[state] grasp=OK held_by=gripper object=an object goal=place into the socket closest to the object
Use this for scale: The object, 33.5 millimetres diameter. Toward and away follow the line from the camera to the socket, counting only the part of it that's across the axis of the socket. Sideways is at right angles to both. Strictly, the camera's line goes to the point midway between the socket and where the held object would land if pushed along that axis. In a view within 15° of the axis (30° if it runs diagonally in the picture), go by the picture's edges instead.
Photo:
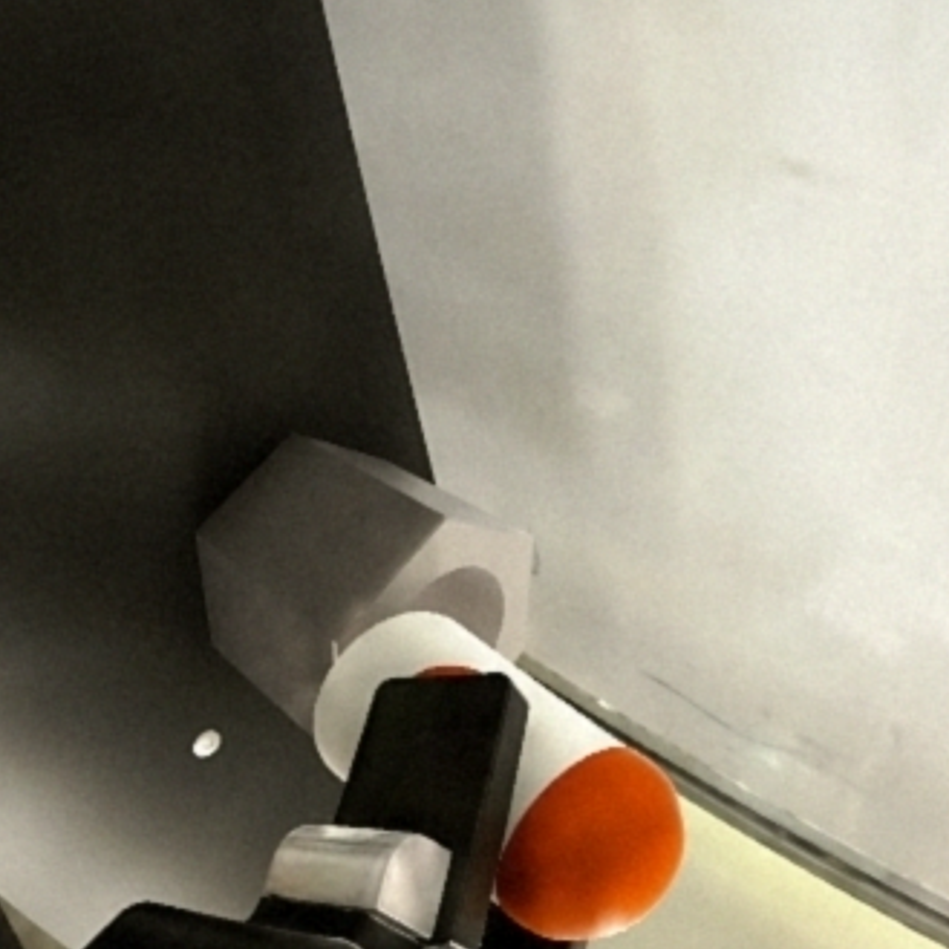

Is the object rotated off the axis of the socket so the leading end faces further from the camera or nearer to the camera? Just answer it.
Further
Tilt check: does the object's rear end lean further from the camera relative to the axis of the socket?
No
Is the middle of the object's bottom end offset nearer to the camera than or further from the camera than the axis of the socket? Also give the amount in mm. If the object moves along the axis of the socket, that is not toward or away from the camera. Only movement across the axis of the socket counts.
14.2 mm nearer
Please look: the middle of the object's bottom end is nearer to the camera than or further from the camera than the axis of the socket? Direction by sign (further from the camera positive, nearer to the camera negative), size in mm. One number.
-14.2
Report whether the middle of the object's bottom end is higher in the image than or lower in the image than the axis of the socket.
Lower
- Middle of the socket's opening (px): [442, 647]
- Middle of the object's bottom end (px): [396, 698]
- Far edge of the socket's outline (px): [479, 675]
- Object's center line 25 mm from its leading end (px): [488, 770]
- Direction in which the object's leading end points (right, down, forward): [-0.61, -0.20, 0.77]
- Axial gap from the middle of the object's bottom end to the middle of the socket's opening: 7.8 mm
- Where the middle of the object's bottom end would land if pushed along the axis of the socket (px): [367, 676]
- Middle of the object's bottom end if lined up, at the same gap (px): [472, 666]
